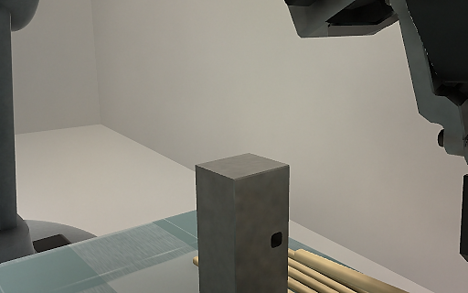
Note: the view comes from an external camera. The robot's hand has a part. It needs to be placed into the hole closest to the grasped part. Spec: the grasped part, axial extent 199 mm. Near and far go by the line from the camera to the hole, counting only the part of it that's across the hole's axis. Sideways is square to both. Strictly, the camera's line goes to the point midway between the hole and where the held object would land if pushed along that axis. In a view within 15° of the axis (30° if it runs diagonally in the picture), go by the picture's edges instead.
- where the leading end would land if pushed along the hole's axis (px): (273, 242)
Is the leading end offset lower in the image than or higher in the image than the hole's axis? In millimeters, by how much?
2.0 mm lower
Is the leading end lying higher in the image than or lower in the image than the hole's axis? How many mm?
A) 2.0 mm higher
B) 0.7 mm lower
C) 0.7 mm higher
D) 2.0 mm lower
D
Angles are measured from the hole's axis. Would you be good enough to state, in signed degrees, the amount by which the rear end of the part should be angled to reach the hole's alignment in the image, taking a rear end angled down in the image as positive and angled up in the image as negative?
+3°
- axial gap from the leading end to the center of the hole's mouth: 17.6 mm
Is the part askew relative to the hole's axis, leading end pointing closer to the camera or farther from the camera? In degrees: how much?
1° farther
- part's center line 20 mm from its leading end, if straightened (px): (329, 270)
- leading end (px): (297, 254)
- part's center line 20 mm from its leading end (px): (329, 267)
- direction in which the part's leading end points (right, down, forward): [-0.63, -0.13, 0.77]
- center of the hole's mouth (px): (276, 239)
